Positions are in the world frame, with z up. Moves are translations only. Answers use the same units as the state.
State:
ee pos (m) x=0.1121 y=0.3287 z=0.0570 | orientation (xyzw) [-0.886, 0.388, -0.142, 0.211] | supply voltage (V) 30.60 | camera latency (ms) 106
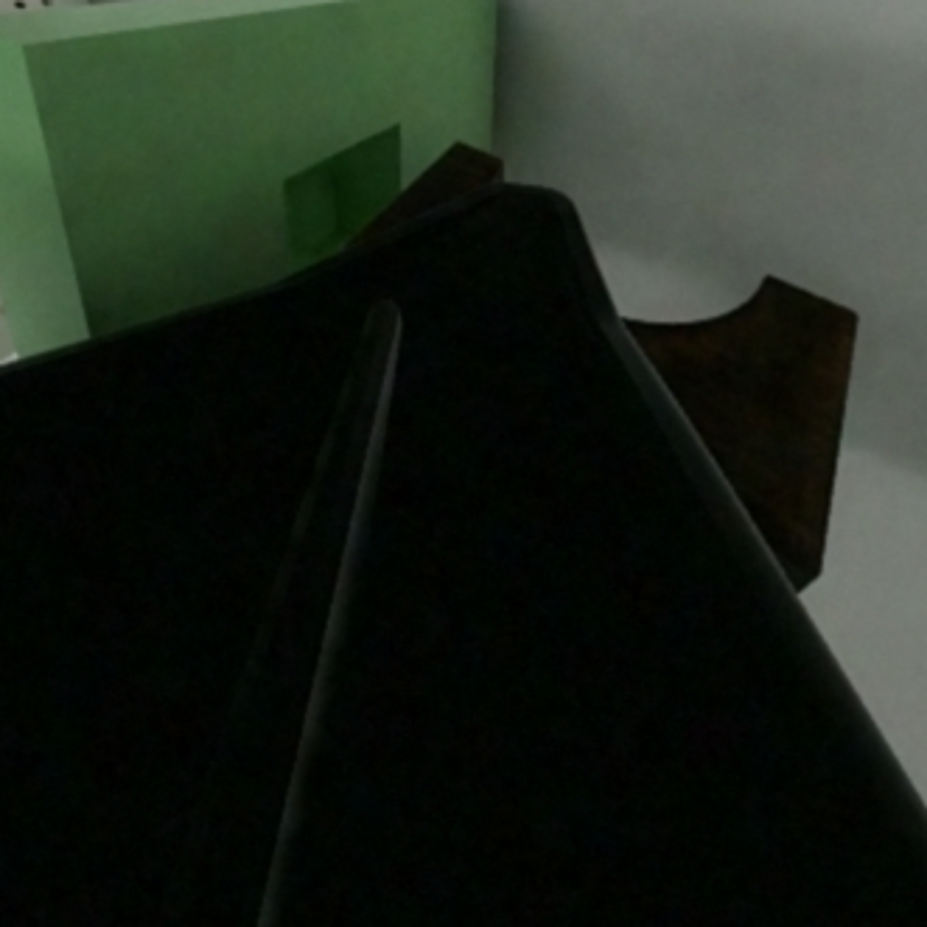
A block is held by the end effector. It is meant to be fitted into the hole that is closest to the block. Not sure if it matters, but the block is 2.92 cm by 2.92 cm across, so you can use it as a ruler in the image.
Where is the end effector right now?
x=0.1121 y=0.3287 z=0.0570

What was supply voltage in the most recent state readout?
30.60 V

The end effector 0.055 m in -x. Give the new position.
x=0.0571 y=0.3287 z=0.0570
